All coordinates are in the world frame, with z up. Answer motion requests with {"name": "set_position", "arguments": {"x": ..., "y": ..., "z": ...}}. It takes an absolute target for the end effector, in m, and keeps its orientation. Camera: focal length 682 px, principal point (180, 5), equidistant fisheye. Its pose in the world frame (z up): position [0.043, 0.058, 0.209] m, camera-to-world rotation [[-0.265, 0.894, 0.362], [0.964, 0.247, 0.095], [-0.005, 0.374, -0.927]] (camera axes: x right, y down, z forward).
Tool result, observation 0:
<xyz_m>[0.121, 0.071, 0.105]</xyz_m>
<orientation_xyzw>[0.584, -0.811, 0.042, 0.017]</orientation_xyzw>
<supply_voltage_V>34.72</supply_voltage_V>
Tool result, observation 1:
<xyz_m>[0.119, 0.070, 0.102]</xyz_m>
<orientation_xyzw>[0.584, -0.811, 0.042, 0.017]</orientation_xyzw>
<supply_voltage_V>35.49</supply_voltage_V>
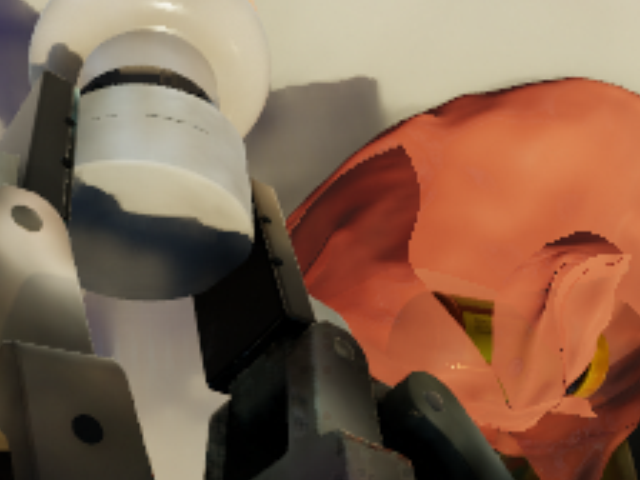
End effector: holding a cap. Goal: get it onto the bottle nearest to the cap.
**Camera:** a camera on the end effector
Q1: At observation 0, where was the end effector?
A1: [0.121, 0.071, 0.105]

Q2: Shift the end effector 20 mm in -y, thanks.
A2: {"name": "set_position", "arguments": {"x": 0.119, "y": 0.050, "z": 0.102}}

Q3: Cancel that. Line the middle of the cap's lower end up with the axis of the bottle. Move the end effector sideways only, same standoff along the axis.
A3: {"name": "set_position", "arguments": {"x": 0.119, "y": 0.069, "z": 0.102}}
